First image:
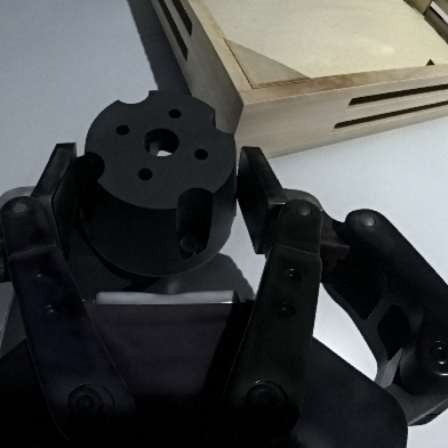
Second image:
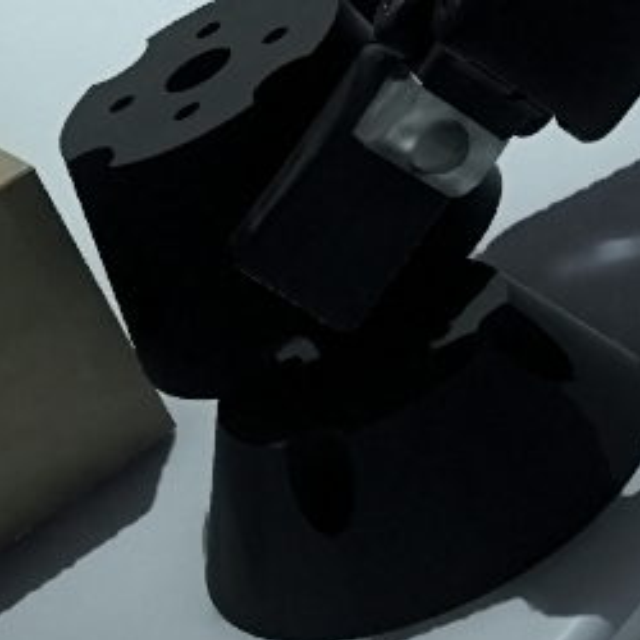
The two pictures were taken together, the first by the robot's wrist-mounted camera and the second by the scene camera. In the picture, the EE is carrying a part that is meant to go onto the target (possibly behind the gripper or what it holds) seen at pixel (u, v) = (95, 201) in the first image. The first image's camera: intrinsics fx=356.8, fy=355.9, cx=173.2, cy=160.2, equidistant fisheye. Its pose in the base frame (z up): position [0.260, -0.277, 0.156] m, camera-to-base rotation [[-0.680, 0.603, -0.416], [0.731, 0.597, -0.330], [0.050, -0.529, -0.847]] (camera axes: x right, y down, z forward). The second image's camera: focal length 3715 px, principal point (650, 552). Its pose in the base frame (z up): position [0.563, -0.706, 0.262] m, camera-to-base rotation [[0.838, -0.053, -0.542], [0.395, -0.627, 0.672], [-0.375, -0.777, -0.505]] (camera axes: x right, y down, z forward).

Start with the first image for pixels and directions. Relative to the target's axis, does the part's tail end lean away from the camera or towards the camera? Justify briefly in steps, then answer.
If it were straight, the part would be seen about 25° from end-on
It's seen about 30° from end-on
Its tail end leans 30 - 25 = 5° away from the camera, so its leading end points towards the camera
=> away
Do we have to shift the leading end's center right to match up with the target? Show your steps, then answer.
Leading end at (158, 201), target at (95, 201)
Gap along the axis ≈ 3.0 mm
Pushed straight on, it lands at (158, 204)
Its miss has a component of 61.9 px right
Scale that way ≈ 2.46 px/mm
Offset = 61.9 / 2.46 = 25.2 mm
=> no
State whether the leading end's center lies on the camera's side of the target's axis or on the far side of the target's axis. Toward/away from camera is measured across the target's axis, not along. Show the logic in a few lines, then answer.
The first image: leading end at (158, 201), target at (95, 201)
The second image: leading end at (320, 268), target at (361, 349)
Let g be the gap along the axis, d the offset away from the first image's camera, and s the offset to the right in the first image
s ≈ 25.1 mm
In the first image it looks -8.0 mm out along the axis: 0.45 g + 0.88 d - 0.17 s = -8.0
In the second image it looks 13.9 mm out along the axis: 0.9 g - 0.1 d + 0.42 s = 13.9
Solving: g = 3.1 mm, d = -5.8 mm
=> camera's side
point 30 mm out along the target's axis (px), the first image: (82, 162)
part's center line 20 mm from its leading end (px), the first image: (159, 173)
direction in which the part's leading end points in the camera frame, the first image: [-0.06, 0.59, 0.81]
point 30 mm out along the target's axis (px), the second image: (274, 180)
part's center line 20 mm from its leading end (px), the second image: (256, 163)
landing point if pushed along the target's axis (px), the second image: (329, 284)
